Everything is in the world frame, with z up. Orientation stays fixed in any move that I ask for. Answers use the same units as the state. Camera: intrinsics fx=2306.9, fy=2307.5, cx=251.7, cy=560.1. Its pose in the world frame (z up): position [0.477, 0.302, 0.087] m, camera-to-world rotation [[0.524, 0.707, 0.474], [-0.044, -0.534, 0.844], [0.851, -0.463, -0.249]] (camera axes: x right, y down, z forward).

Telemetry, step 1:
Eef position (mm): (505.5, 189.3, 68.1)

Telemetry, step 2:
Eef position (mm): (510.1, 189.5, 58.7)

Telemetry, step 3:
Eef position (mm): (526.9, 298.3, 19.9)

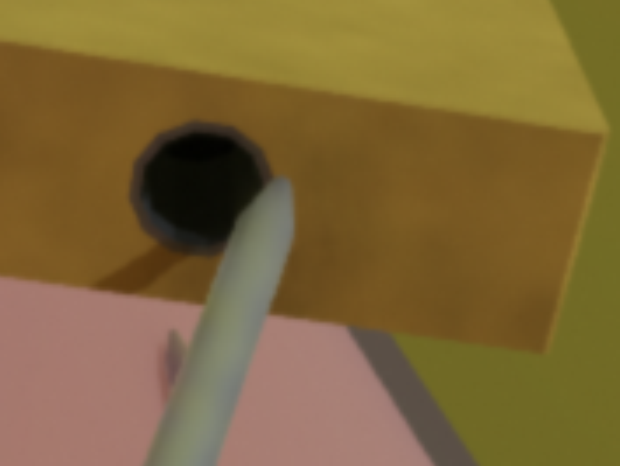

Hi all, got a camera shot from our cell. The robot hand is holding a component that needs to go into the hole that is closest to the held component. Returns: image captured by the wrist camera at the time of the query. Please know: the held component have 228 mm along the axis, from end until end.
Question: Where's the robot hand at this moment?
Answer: (526.9, 298.3, 19.9)

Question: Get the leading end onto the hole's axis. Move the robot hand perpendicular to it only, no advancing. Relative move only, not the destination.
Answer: (-2.0, 0.0, -5.5)
